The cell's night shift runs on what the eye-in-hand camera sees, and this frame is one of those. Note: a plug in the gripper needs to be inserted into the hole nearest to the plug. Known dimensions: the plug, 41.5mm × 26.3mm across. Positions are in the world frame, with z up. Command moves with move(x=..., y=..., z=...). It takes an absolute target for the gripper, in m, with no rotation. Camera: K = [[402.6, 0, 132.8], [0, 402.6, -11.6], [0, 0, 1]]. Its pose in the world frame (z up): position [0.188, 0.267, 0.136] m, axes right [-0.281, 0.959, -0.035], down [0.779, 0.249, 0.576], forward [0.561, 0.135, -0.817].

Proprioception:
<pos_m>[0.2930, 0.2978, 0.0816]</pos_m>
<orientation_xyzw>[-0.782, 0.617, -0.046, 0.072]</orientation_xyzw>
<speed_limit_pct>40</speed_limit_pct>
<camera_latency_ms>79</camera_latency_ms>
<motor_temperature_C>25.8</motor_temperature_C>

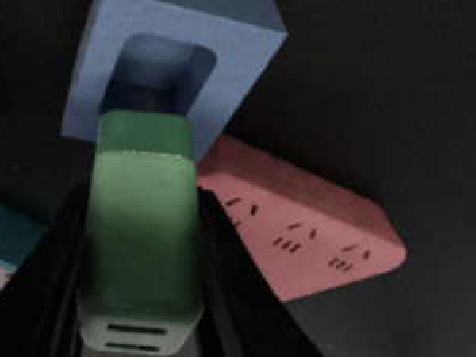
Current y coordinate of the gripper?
0.2978 m

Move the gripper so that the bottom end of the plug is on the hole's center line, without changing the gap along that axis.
move(x=0.2874, y=0.2993, z=0.0816)
